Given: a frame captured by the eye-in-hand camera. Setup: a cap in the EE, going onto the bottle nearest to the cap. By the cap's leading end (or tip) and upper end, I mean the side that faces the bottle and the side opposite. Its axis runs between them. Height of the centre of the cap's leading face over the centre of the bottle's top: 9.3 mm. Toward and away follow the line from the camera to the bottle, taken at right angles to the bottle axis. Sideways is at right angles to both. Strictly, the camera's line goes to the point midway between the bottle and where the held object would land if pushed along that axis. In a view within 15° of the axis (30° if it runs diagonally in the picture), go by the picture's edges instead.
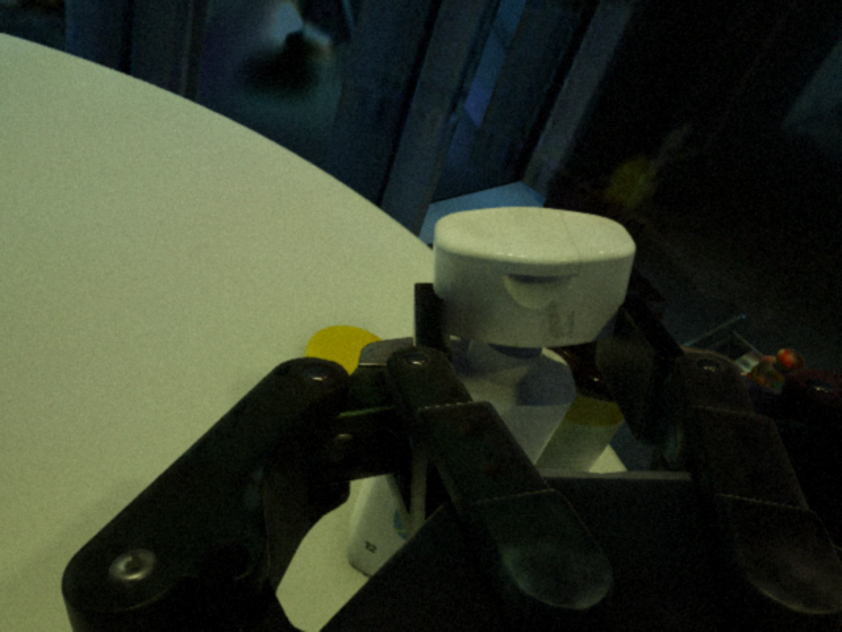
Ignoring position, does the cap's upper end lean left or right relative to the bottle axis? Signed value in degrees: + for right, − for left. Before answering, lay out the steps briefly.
Leading end at x=523, y=314
20 mm back along its center line: x=532, y=242
If it were straight, that would be at x=554, y=249
The difference has a component of 23.4 px left
At about 4.27 px/mm, that's 23.4 / 4.27 = 5.5 mm
Its upper end leans asin(5.5 / 20) = 16° that way, so its leading end points right
Answer: -16

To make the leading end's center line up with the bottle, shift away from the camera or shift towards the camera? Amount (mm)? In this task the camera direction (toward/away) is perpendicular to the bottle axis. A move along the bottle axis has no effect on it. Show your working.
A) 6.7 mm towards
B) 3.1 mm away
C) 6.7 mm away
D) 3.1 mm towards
Leading end at x=523, y=314, bottle at x=511, y=334
Gap along the axis ≈ 9.3 mm
Pushed straight on, it lands at x=510, y=341
Its miss has a component of 6.8 px towards the camera
Scale that way ≈ 2.17 px/mm
Offset = 6.8 / 2.17 = 3.1 mm
Answer: B

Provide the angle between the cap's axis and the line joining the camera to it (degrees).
59

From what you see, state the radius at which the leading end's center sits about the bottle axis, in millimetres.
3.2
